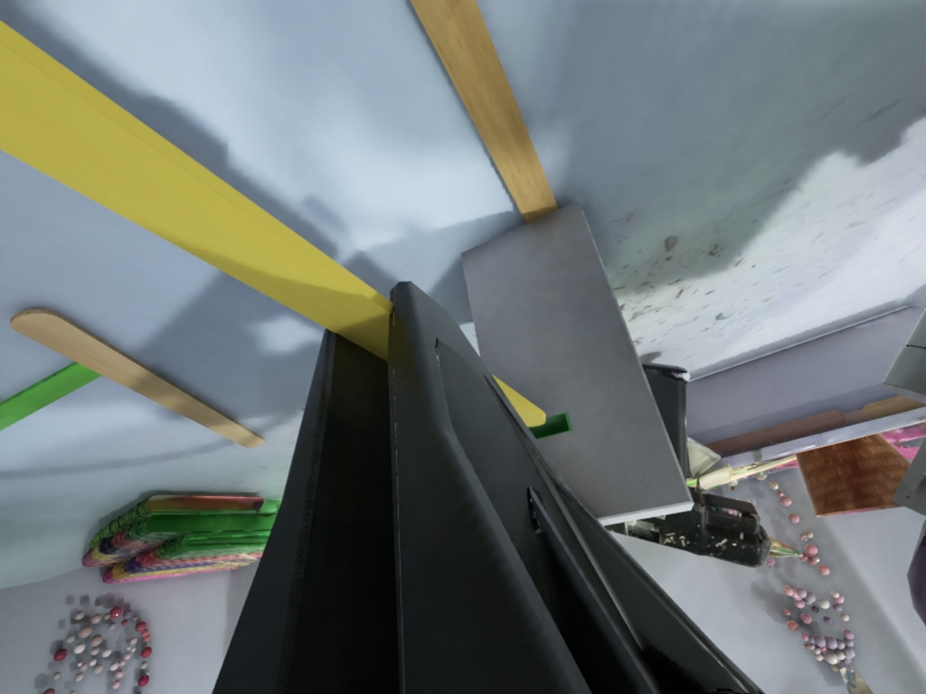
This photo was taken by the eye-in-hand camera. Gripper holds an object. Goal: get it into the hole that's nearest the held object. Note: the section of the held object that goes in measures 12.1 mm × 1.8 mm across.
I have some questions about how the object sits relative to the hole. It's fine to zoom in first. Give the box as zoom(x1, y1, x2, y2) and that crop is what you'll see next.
zoom(480, 390, 600, 510)
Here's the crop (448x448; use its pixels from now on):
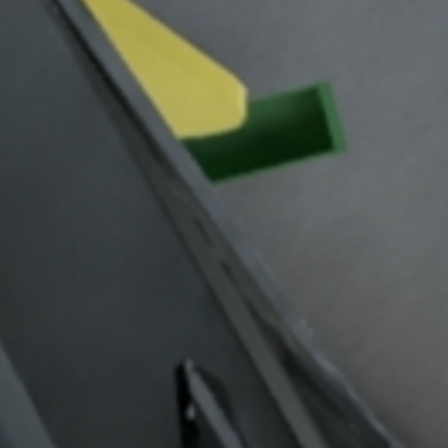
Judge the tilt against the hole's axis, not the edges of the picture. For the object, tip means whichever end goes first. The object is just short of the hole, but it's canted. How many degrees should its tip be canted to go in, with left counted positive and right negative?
+10°
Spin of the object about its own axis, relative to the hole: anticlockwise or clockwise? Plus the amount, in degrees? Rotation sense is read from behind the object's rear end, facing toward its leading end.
clockwise, 12°
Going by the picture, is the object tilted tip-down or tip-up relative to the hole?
tip-down
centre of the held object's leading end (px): (190, 122)
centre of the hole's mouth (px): (223, 145)
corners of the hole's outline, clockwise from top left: (118, 140), (318, 86), (335, 150), (131, 203)
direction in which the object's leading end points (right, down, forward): [0.58, 0.42, 0.70]
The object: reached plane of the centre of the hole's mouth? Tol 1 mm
no
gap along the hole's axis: 7.6 mm
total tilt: 11°
